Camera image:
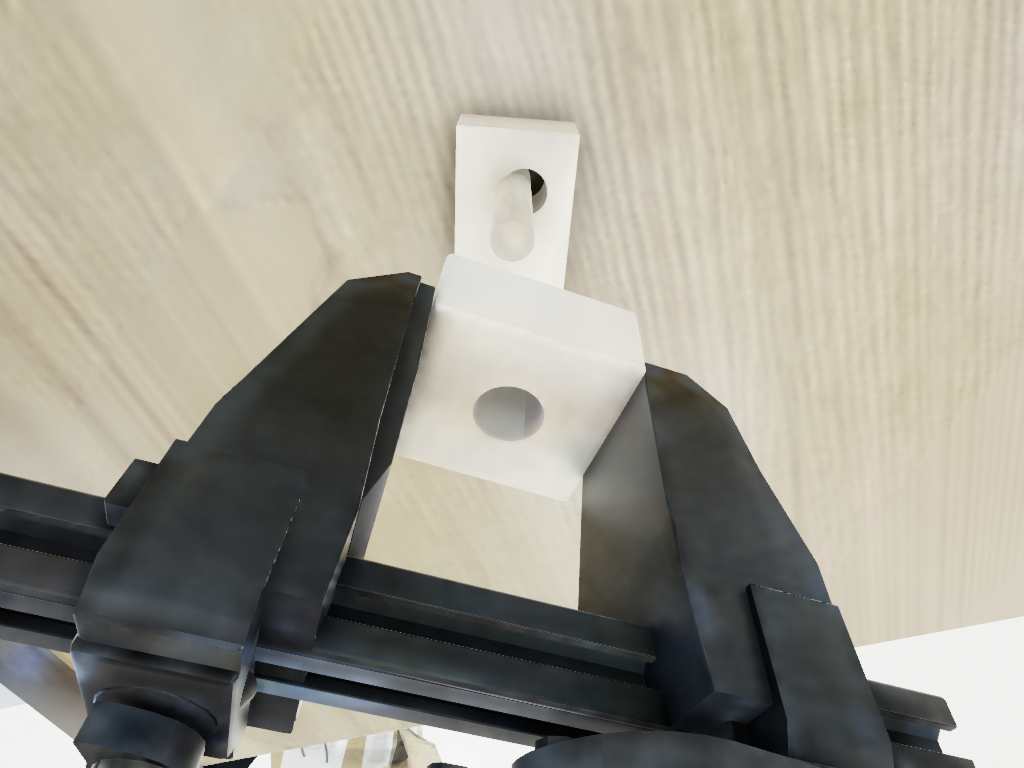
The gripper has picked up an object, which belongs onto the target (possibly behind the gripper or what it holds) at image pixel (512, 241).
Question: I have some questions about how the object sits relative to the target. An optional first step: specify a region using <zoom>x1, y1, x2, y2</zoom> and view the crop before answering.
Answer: <zoom>310, 150, 650, 490</zoom>
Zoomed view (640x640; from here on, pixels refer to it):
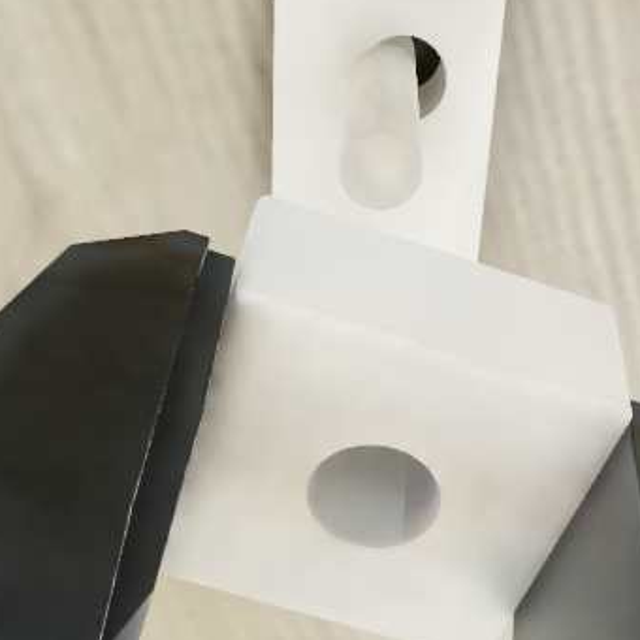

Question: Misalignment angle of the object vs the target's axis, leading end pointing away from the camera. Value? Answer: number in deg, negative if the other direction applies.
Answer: -6

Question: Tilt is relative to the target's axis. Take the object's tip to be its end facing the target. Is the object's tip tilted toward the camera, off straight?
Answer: Yes.

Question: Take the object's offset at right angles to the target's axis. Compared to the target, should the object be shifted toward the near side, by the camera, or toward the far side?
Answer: Toward the near side, 7.1 mm.

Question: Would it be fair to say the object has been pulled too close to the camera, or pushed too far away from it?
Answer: pushed

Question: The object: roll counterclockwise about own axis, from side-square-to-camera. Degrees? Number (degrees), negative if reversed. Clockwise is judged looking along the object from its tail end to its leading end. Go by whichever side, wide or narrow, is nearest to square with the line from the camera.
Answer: -14

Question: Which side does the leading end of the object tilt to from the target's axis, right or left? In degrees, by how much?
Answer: 3° right

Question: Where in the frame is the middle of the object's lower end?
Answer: (385, 387)

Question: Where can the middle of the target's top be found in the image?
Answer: (380, 171)

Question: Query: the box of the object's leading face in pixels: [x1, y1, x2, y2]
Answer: [180, 188, 616, 547]

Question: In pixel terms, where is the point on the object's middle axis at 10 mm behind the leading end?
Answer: (378, 459)

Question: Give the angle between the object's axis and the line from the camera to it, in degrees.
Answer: 36

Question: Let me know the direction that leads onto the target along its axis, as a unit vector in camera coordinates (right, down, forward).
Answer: [0.01, -0.54, 0.84]

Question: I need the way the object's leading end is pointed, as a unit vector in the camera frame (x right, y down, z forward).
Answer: [0.06, -0.62, 0.78]

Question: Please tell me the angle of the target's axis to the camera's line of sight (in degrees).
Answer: 20

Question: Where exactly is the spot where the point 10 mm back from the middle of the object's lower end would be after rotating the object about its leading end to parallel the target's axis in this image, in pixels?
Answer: (384, 449)

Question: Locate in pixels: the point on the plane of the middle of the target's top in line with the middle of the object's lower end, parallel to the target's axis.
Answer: (385, 233)

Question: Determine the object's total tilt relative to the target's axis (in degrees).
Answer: 6
